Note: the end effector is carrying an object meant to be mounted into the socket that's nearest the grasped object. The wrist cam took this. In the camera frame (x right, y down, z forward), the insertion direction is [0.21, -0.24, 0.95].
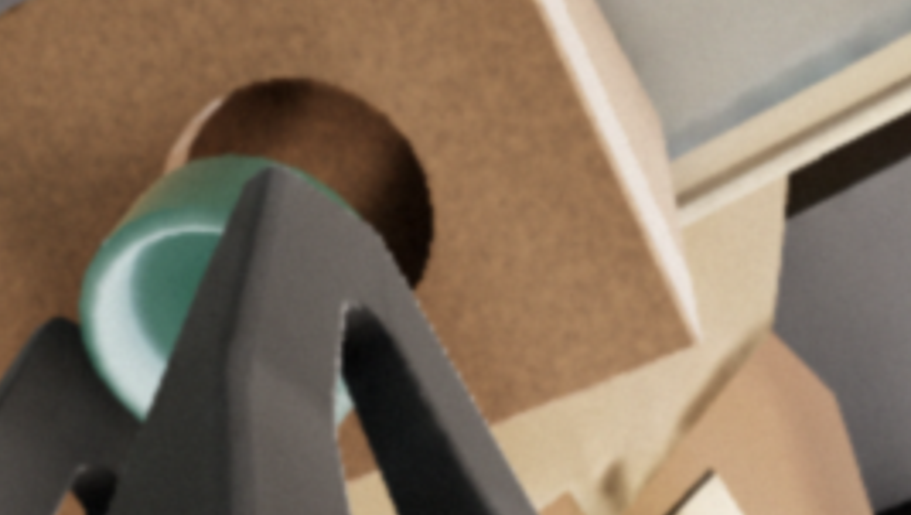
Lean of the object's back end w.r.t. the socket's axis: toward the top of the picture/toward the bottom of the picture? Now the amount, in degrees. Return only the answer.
down, 15°
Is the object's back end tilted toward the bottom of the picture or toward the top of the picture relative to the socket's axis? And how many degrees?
down, 15°
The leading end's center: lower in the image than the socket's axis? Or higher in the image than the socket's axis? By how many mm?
lower, 4.7 mm
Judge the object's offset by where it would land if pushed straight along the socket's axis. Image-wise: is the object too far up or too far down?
Too far down
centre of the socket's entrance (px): [293, 219]
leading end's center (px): [251, 282]
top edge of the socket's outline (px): [292, 77]
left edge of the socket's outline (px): [158, 213]
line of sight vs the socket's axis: 18°
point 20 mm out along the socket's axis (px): [242, 263]
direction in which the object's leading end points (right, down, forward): [0.24, -0.48, 0.84]
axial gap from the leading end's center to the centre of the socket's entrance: 8.9 mm
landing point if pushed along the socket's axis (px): [273, 261]
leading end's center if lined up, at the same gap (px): [272, 237]
